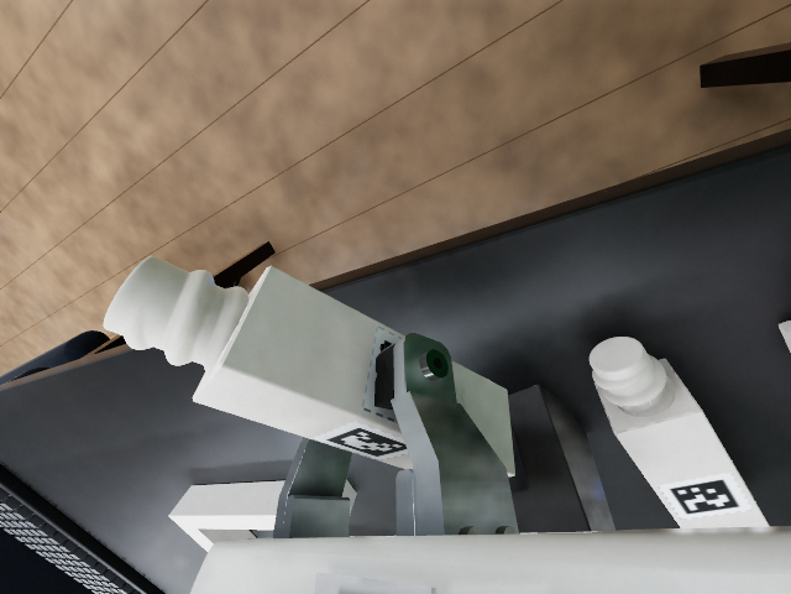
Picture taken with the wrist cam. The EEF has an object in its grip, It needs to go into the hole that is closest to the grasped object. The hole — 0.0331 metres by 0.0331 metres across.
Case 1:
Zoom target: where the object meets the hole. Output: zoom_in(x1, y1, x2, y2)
zoom_in(230, 104, 720, 594)
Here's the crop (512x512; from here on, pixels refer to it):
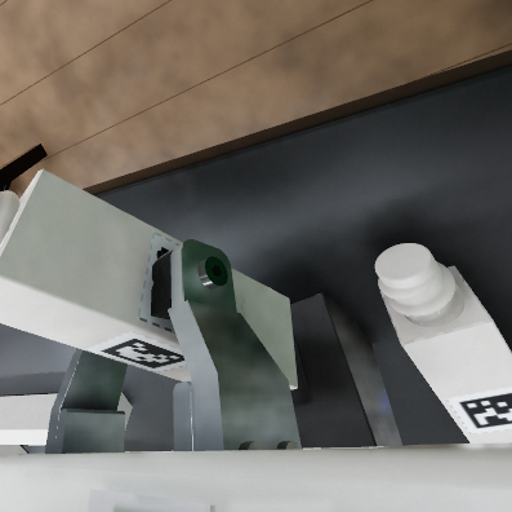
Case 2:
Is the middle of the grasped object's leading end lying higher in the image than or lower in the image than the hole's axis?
Higher
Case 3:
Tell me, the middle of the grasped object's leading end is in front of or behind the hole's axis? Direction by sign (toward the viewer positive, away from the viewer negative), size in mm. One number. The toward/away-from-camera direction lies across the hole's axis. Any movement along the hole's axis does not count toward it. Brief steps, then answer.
Leading end at (260, 347), hole at (266, 368)
Gap along the axis ≈ 29.6 mm
Pushed straight in, it lands at (296, 365)
Its miss has a component of 27.5 px toward the viewer
Scale that way ≈ 2.19 px/mm
Offset = 27.5 / 2.19 = 12.6 mm
=> 12.6
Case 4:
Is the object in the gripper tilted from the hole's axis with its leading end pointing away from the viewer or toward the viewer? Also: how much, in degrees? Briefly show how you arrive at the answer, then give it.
If it were straight, the object would be seen about 32° from end-on
It's seen about 45° from end-on
Its back end leans 45 - 32 = 13° away from the viewer, so its leading end points toward the viewer
=> 13 deg toward
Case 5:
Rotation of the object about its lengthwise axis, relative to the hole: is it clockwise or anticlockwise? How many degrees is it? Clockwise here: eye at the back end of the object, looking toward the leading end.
8 deg clockwise
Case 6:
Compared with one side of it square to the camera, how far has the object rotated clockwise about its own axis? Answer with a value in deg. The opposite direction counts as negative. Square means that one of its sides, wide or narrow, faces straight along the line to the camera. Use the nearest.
-26
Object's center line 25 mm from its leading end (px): (211, 327)
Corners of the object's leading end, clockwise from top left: (231, 317), (290, 297), (299, 389), (230, 397)
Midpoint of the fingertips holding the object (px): (146, 279)
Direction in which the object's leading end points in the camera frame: [0.79, 0.46, 0.40]
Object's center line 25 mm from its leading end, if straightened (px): (222, 329)
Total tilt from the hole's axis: 13 deg
